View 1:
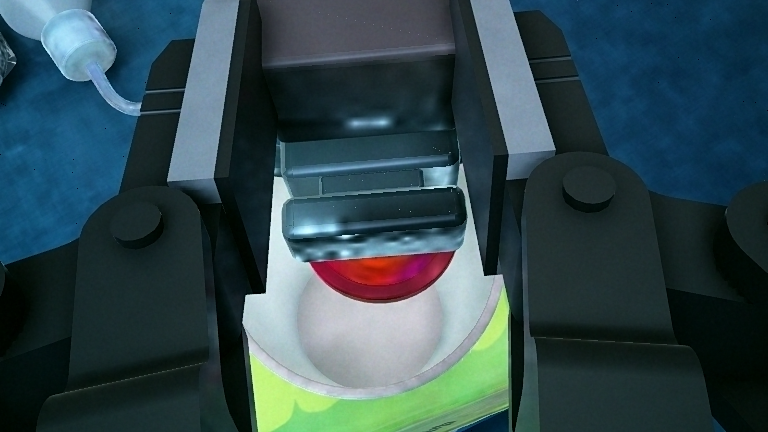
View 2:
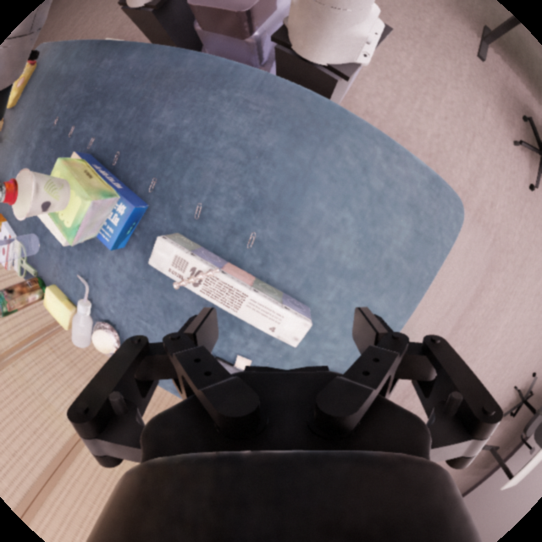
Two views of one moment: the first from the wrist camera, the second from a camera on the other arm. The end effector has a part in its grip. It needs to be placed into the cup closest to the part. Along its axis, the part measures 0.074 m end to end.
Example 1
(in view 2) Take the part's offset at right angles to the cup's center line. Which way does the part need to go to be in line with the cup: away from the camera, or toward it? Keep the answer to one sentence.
It needs to go toward the camera.

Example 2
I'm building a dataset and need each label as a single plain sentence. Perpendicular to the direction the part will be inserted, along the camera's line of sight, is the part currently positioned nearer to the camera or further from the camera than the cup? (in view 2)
It is positioned further from the camera.

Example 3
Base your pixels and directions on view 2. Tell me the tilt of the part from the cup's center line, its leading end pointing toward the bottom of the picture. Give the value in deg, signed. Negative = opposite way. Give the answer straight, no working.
-2

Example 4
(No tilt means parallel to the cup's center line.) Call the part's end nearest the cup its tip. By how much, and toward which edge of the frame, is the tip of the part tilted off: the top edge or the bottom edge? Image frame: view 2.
2° toward the top edge

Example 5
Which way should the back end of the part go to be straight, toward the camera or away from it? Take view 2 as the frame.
Toward the camera, by 2°.

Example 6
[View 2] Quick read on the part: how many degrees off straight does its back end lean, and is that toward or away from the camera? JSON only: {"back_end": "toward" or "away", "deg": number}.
{"back_end": "away", "deg": 2}

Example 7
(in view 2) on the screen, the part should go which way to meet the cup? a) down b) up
a

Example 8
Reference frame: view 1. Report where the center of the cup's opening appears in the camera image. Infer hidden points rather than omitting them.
(360, 250)

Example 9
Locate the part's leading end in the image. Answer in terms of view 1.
(380, 230)

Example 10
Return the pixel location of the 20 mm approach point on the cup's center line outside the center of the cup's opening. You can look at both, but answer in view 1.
(355, 224)

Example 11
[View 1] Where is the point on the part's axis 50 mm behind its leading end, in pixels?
(367, 125)

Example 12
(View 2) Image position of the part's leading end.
(13, 191)

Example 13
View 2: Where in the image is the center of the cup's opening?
(21, 194)

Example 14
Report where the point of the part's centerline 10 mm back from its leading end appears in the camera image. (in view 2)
(8, 192)

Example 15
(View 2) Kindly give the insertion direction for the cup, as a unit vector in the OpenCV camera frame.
[0.04, -0.23, 0.97]

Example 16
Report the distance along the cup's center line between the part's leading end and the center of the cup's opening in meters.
0.0135 m

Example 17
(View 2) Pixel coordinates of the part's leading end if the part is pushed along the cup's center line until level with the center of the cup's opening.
(20, 191)

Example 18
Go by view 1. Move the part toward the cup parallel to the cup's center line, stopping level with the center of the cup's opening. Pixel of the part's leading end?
(382, 247)

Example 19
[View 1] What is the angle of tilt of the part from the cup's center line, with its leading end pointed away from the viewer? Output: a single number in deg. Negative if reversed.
-3

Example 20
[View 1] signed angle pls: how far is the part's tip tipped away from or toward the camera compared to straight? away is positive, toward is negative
-3°
